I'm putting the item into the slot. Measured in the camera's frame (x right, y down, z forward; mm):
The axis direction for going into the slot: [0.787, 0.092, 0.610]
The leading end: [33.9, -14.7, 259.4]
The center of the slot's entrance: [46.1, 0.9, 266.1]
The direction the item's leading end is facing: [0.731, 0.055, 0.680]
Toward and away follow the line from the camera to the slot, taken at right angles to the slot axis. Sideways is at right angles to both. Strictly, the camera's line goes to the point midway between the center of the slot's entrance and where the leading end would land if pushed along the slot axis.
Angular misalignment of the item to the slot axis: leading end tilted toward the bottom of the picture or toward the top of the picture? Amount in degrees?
1° up

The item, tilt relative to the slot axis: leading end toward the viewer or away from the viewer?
Away

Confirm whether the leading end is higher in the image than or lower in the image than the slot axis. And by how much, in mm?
14 mm higher

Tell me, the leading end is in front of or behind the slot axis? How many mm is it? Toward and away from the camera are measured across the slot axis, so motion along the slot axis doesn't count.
4 mm behind
